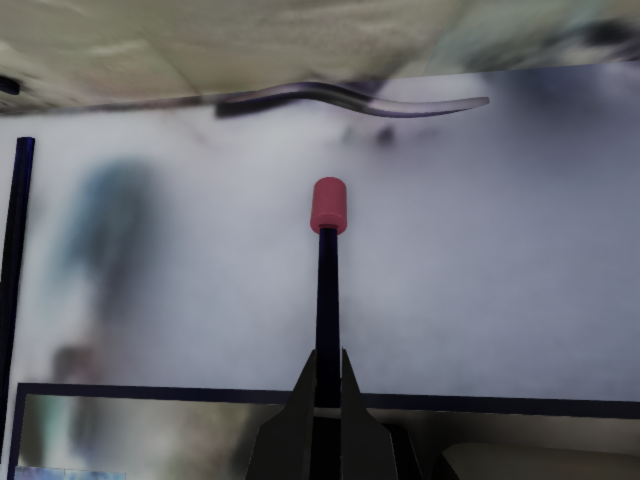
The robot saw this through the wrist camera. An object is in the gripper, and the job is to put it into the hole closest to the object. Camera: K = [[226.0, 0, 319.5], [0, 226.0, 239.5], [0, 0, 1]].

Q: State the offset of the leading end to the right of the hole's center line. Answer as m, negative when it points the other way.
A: 0.000
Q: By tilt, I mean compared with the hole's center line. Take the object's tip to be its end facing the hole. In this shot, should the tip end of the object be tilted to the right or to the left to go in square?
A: It should be tilted to the right.
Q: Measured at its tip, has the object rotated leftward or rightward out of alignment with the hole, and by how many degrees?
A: Leftward, 2°
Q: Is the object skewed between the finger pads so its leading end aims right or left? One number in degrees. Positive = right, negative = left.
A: -1
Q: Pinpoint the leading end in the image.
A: [328, 228]
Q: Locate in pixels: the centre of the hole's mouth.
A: [328, 225]
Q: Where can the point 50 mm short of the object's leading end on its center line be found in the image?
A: [328, 314]
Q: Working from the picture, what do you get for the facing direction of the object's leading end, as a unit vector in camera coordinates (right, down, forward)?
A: [0.02, -0.81, 0.58]
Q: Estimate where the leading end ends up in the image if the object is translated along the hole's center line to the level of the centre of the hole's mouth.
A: [328, 222]
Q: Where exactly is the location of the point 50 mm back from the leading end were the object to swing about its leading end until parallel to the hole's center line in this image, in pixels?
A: [324, 315]
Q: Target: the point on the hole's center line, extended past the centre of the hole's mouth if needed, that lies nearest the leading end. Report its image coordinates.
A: [328, 231]
